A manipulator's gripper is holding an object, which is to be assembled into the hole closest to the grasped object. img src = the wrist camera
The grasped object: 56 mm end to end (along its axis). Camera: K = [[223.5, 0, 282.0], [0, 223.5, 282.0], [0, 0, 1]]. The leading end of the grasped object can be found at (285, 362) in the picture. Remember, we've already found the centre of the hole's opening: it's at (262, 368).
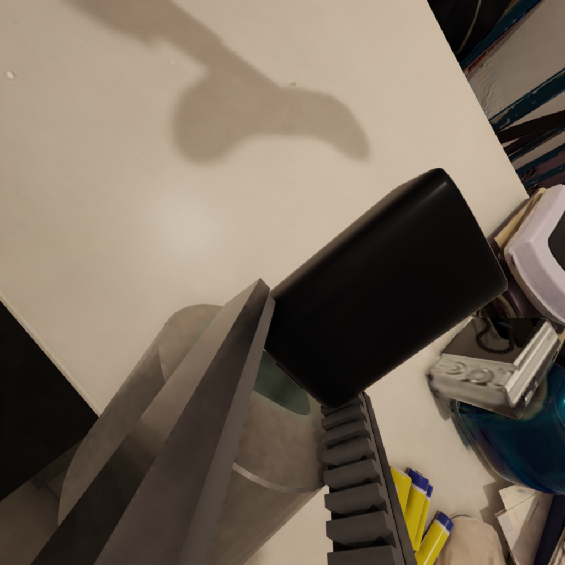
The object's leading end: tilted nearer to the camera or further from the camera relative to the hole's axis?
nearer
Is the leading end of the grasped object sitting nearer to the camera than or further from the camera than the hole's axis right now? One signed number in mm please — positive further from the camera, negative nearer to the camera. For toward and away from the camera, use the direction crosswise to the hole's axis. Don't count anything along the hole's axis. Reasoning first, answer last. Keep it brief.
Leading end at (285, 362), hole at (262, 368)
Gap along the axis ≈ 10.7 mm
Pushed straight in, it lands at (263, 388)
Its miss has a component of 13.2 px nearer to the camera
Scale that way ≈ 1.76 px/mm
Offset = 13.2 / 1.76 = 7.5 mm
Final answer: -7.5
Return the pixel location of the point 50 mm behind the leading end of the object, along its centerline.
(437, 246)
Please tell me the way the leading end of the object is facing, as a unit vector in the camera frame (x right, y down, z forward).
[-0.77, 0.63, 0.12]
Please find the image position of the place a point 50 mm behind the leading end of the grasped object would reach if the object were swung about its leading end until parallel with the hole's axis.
(412, 215)
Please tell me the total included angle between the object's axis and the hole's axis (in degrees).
12°
